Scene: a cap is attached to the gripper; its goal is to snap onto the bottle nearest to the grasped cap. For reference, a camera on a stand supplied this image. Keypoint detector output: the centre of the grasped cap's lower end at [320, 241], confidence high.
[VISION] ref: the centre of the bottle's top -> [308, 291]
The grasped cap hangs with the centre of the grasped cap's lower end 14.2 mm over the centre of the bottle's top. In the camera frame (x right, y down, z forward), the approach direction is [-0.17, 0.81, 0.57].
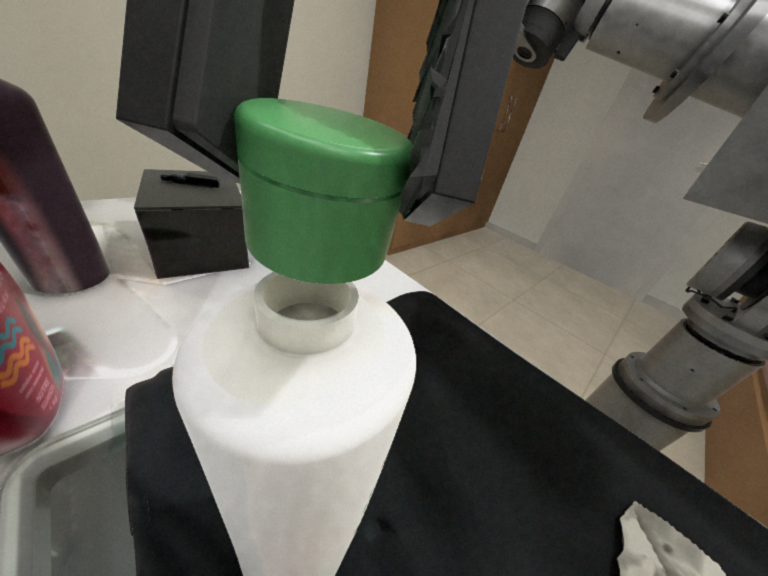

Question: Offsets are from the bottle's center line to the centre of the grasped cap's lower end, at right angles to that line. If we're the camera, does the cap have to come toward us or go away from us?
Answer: toward us
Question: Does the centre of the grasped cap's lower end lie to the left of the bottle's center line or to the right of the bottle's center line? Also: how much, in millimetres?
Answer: Right, 2.3 mm
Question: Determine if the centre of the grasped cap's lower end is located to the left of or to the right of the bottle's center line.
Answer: Right
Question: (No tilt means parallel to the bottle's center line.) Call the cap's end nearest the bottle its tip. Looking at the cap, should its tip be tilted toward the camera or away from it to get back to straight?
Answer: toward
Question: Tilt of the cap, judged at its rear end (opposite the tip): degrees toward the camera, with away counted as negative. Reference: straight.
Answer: 4°
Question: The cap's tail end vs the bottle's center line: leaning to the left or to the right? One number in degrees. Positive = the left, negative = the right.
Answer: -2
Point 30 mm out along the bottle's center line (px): [312, 172]
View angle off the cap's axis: 58°
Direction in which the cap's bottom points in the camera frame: [-0.23, 0.75, 0.62]
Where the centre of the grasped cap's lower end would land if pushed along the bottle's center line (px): [317, 289]
